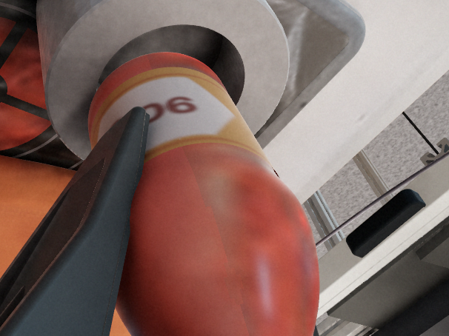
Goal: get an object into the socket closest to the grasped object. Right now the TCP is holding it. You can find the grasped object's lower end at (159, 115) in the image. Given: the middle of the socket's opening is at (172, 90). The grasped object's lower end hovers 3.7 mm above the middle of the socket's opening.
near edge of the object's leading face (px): (136, 54)
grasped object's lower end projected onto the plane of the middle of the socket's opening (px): (155, 105)
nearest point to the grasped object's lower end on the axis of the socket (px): (175, 100)

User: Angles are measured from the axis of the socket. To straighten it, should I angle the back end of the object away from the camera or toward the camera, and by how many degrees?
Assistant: Away from the camera, 13 degrees

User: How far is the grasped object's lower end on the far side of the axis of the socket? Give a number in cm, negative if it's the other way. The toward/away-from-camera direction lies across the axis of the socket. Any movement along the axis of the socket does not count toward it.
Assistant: +0.28

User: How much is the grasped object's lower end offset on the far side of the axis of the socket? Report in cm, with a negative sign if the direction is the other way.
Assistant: +0.28
